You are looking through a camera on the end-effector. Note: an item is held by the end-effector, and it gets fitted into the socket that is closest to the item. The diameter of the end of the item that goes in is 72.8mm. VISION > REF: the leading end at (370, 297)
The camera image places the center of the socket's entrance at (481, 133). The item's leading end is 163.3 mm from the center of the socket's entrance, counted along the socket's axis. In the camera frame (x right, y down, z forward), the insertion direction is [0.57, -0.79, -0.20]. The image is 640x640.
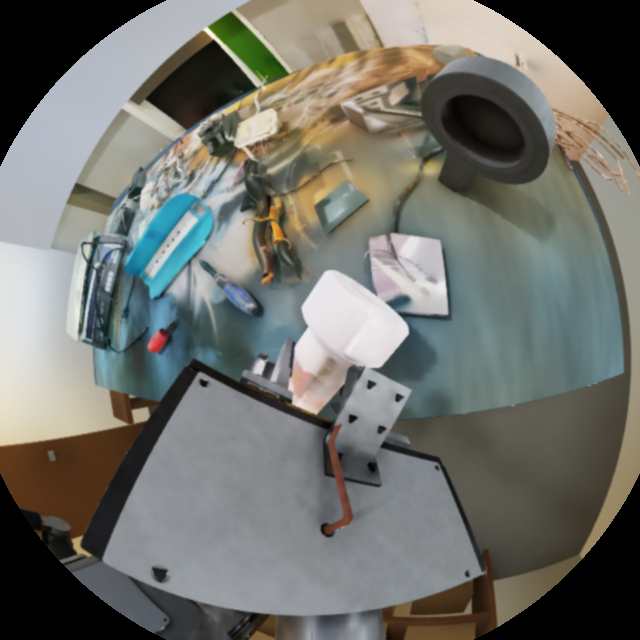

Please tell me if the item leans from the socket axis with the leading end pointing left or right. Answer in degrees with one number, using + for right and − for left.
0
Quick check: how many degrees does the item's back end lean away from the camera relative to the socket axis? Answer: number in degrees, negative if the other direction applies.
+7
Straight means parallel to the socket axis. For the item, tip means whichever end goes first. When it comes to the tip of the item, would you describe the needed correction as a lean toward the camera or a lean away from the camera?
Away
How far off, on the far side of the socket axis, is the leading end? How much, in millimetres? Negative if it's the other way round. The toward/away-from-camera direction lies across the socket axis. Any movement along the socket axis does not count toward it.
+16.5
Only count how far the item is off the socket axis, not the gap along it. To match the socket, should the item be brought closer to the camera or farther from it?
Closer
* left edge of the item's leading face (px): (331, 268)
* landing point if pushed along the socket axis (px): (476, 144)
